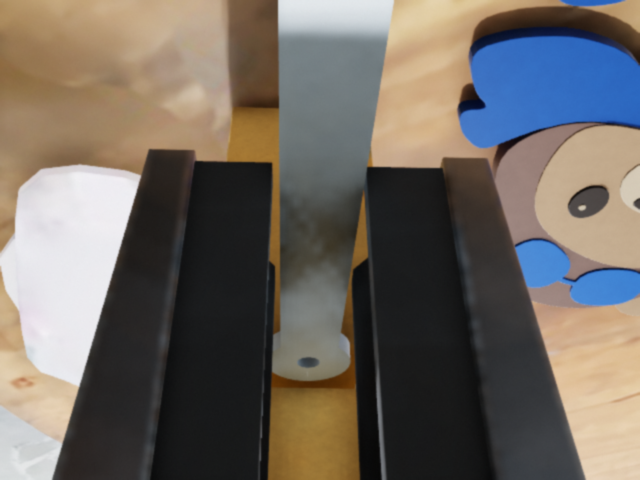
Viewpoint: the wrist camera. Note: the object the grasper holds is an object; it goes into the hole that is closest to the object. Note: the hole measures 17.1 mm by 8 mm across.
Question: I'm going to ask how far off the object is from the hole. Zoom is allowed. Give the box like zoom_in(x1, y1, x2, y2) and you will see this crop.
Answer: zoom_in(130, 110, 500, 480)
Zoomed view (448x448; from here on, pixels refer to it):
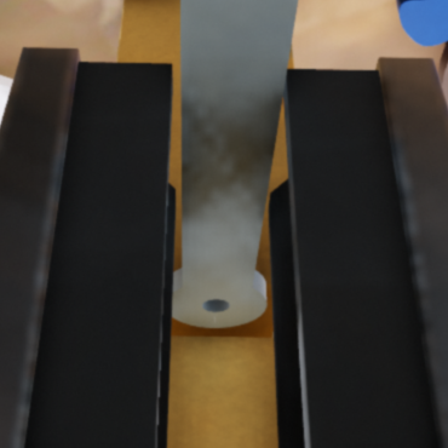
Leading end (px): (214, 318)
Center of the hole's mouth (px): (214, 308)
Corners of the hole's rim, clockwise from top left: (146, 280), (280, 283), (284, 337), (143, 335)
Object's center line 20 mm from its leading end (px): (220, 230)
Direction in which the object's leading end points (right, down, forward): [-0.05, 0.60, 0.80]
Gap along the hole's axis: 0.23 cm
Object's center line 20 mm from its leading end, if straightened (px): (222, 209)
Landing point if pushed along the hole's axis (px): (213, 328)

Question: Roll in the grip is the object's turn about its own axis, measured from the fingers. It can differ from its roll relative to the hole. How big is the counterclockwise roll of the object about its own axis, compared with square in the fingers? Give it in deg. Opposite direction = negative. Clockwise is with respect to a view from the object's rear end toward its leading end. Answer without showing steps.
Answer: 0

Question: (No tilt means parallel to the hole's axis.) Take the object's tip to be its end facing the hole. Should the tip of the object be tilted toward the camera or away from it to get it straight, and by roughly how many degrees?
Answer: Toward the camera, 7°

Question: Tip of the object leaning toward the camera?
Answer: No

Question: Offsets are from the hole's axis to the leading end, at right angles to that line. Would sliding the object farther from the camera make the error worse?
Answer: No

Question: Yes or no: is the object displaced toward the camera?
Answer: Yes
